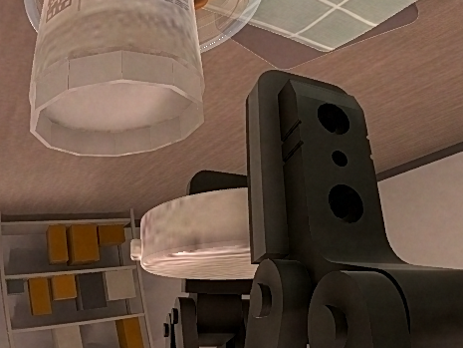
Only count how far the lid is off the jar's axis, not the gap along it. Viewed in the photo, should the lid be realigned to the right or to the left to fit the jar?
Left
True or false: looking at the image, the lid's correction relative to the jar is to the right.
False
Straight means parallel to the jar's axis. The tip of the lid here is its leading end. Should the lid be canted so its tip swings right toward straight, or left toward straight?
Left
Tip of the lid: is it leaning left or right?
Right.
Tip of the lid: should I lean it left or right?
Left.
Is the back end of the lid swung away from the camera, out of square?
No
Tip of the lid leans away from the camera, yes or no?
Yes
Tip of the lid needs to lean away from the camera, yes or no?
No
